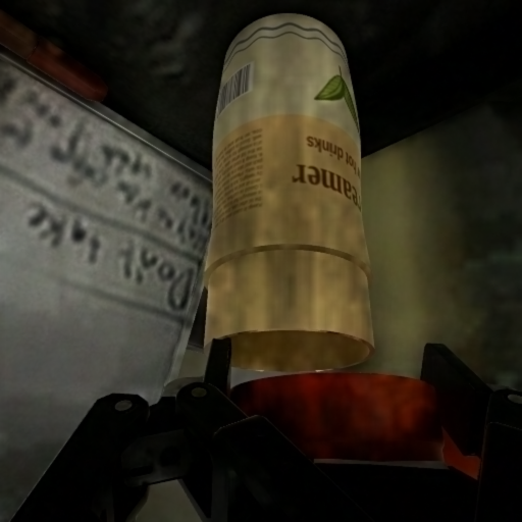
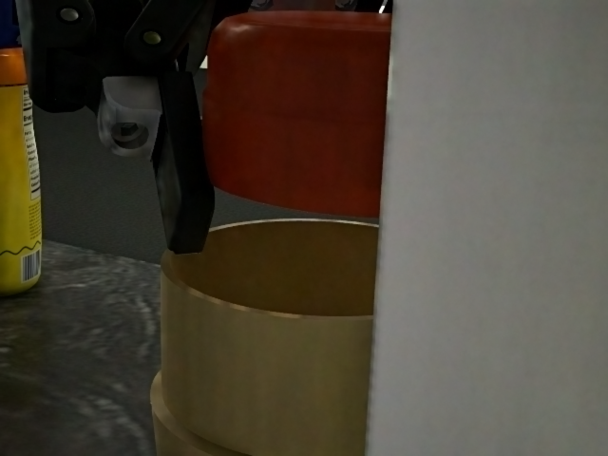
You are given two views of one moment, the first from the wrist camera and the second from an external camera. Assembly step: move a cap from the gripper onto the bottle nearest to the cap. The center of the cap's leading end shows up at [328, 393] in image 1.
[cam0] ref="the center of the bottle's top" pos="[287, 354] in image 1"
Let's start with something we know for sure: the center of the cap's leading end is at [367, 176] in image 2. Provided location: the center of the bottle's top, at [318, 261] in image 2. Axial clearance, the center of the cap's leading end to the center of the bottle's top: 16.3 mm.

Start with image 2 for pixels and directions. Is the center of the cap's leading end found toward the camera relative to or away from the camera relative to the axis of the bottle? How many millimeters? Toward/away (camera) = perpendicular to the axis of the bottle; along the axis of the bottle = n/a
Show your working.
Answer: Image 2: leading end at [367, 176], bottle at [318, 261]
Image 1: leading end at [328, 393], bottle at [287, 354]
Let g be the gap along the axis, d the offset away from image 2's camera, and s the offset to the right in image 2
s ≈ 10.0 mm
In image 2 it looks 19.6 mm out along the axis: 0.95 g + 0.31 d - 0.01 s = 19.6
In image 1 it looks 14.1 mm out along the axis: 0.97 g - 0.22 d + 0.12 s = 14.1
Solving: g = 16.3 mm, d = 13.4 mm
So: Away, 13.4 mm
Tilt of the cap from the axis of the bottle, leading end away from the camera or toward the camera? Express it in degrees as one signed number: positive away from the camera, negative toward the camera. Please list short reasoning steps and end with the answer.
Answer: If it were straight, the cap would be seen about 77° from end-on
It's seen about 77° from end-on
Its rear end leans 77 - 77 = 0°
So: 0
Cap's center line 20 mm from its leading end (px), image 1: [332, 452]
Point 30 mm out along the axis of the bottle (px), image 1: [288, 434]
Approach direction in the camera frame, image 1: [0.01, -0.89, 0.45]
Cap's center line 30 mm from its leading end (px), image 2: [375, 40]
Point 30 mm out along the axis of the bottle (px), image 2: [323, 124]
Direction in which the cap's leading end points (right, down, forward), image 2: [-0.04, 0.96, 0.27]
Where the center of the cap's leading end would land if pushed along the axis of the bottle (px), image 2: [363, 245]
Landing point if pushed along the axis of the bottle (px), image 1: [326, 350]
